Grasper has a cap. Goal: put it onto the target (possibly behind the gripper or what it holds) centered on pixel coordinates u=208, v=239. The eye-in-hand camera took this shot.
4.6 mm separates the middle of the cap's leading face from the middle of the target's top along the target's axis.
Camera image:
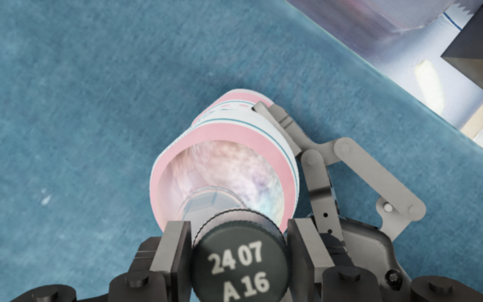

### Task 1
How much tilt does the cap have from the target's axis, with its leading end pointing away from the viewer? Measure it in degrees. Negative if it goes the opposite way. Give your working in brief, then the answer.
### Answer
Leading end at (239, 253)
10 mm back along its center line: (240, 263)
If it were straight, that would be at (237, 267)
The difference has a component of 4.3 px toward the viewer
At about 3.02 px/mm, that's 4.3 / 3.02 = 1.4 mm
Its rear end leans asin(1.4 / 10) = 8° that way, so its leading end points away from the viewer
=> 8
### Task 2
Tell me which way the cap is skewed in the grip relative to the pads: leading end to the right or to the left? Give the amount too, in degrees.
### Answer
0°
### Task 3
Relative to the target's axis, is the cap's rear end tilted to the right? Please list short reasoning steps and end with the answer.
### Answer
Leading end at (239, 253)
10 mm back along its center line: (240, 263)
If it were straight, that would be at (237, 267)
The difference has a component of 1.5 px to the right
At about 3.26 px/mm, that's 1.5 / 3.26 = 0.5 mm
Its rear end leans asin(0.5 / 10) = 3° that way, so its leading end points to the left
=> yes
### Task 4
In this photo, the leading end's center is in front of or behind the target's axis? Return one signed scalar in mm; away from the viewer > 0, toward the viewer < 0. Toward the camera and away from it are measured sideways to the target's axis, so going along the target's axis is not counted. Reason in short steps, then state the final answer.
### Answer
Leading end at (239, 253), target at (208, 239)
Gap along the axis ≈ 4.6 mm
Pushed straight on, it lands at (240, 248)
Its miss has a component of 1.9 px away from the viewer
Scale that way ≈ 2.78 px/mm
Offset = 1.9 / 2.78 = 0.7 mm
=> 0.7
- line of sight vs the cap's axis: 17°
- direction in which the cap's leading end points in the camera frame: [-0.02, -0.08, 1.00]
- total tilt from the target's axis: 9°
